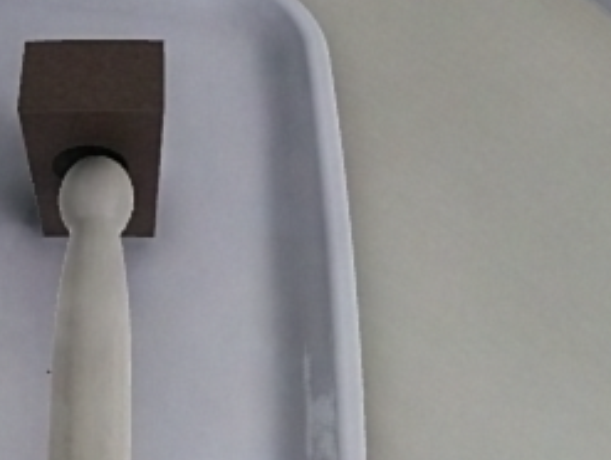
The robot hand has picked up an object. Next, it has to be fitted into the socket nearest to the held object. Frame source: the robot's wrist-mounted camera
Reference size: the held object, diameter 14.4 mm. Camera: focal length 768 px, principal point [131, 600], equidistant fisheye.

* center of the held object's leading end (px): [97, 161]
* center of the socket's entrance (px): [89, 166]
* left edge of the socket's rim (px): [51, 165]
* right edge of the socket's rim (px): [127, 168]
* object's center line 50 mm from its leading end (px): [90, 386]
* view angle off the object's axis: 52°
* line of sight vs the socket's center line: 55°
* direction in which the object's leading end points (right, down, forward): [0.01, -1.00, 0.10]
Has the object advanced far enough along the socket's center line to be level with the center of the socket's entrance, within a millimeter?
yes
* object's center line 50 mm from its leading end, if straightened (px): [89, 392]
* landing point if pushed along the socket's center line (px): [97, 158]
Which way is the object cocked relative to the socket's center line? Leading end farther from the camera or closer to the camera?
farther
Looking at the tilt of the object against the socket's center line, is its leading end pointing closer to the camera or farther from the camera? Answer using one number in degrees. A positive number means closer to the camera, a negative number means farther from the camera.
-4
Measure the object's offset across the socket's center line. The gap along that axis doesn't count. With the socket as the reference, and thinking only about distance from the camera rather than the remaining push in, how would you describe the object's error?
Closer to the camera than the target
